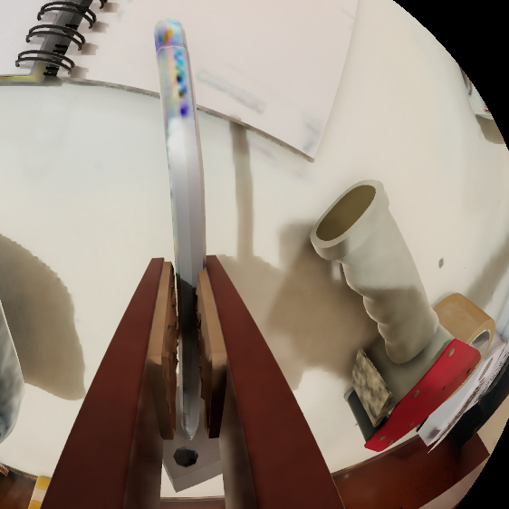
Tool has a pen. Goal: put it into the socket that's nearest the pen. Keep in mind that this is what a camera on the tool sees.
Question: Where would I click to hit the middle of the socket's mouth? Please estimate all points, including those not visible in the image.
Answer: (185, 456)

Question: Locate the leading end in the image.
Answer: (190, 439)

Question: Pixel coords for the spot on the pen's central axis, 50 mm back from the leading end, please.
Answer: (187, 371)

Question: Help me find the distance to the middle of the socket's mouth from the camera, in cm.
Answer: 12.3 cm

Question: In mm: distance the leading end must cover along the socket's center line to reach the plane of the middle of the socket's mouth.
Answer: 1.0 mm

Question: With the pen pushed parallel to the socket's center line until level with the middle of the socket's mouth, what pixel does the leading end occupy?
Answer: (190, 440)

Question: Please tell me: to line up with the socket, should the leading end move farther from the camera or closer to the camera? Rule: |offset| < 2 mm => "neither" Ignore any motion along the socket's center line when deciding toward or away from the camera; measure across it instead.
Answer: Closer

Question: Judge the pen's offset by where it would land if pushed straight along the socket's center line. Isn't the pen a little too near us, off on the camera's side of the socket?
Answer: No

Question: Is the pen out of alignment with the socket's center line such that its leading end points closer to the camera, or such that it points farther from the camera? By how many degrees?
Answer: 0°

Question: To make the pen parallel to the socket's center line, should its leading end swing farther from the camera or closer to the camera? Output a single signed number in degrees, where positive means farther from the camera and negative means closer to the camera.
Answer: 0
